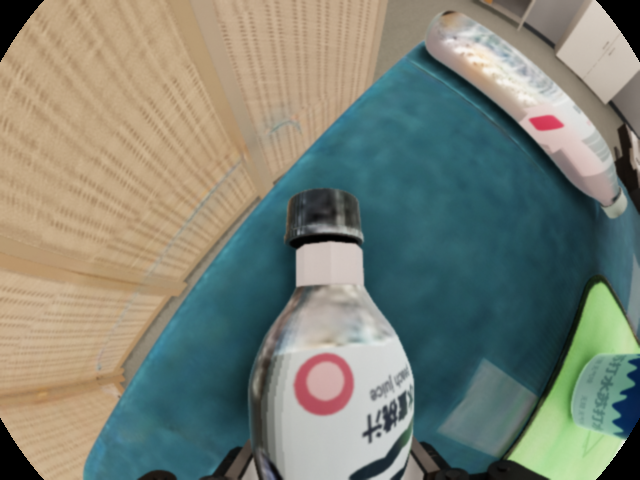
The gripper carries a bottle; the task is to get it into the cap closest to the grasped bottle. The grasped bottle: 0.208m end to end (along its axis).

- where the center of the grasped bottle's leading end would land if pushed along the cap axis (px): (329,244)
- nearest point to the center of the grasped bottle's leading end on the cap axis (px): (323,249)
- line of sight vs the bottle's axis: 77°
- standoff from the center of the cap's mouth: 2.5 mm
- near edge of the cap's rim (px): (323,233)
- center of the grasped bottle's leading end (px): (329,250)
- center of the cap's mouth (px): (323,244)
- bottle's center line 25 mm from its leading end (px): (330,309)
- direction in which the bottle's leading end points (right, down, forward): [-0.01, -0.96, 0.27]
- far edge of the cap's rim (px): (324,251)
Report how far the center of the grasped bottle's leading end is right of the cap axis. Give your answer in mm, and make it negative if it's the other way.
2.3
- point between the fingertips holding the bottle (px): (331,458)
